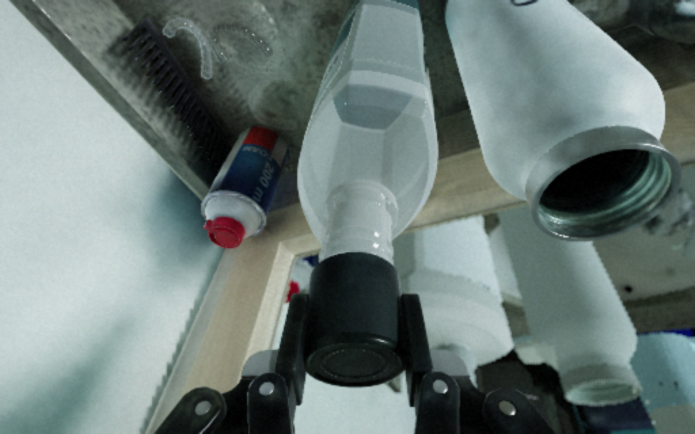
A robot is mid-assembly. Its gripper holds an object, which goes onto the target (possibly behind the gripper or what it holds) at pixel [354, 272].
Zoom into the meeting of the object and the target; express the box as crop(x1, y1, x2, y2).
crop(280, 210, 460, 390)
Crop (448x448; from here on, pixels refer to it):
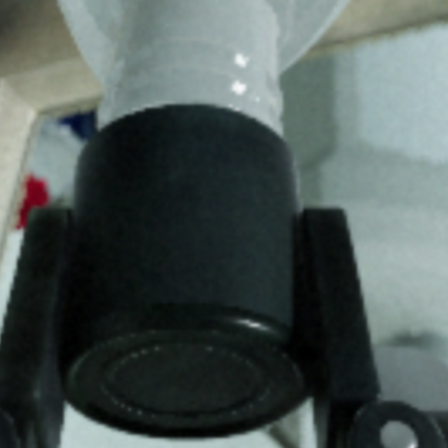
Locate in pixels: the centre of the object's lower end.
(185, 175)
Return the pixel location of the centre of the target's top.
(185, 155)
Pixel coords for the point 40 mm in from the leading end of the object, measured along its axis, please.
(184, 383)
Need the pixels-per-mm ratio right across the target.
5.2
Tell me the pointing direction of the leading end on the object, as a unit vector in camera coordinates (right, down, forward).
[0.02, -0.67, 0.74]
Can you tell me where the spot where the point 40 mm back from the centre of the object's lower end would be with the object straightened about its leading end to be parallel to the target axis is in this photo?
(165, 387)
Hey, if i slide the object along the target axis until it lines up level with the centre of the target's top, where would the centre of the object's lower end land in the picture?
(187, 152)
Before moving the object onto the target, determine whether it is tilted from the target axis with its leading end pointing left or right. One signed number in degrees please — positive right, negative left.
-4
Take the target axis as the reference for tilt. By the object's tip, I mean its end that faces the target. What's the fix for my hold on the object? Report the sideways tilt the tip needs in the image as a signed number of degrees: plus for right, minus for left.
4°
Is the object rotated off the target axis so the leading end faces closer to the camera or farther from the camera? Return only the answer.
farther
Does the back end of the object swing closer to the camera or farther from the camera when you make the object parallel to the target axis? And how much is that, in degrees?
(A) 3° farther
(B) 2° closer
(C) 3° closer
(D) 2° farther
A
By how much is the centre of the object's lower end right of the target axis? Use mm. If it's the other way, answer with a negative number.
0.3
